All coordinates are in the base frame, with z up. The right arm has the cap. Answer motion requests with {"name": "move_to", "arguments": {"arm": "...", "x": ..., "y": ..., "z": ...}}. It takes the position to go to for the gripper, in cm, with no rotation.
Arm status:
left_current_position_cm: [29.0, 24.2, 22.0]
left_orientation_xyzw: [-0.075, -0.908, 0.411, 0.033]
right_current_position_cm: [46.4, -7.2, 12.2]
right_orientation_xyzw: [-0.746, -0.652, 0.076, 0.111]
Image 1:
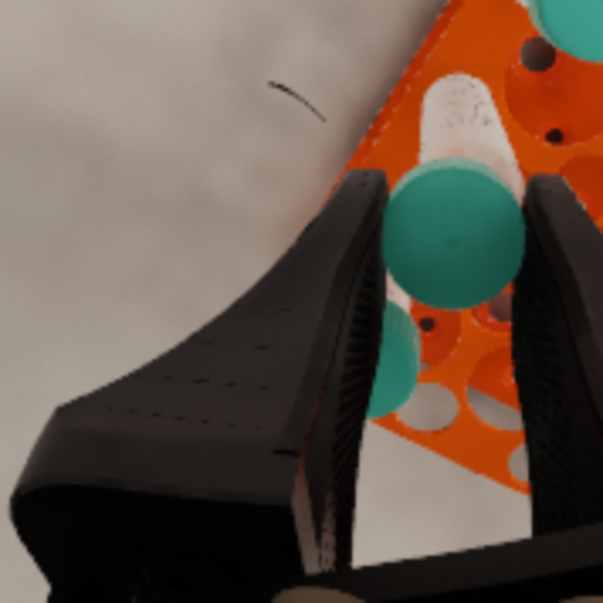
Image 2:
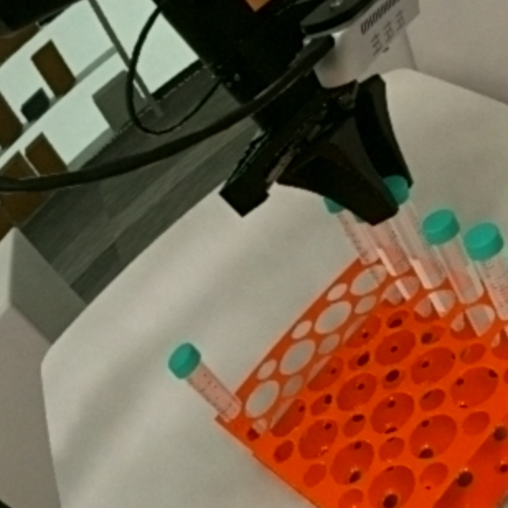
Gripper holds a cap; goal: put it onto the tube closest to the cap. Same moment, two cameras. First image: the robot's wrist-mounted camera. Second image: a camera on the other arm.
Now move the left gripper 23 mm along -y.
{"name": "move_to", "arguments": {"arm": "left", "x": 29.0, "y": 21.9, "z": 22.0}}
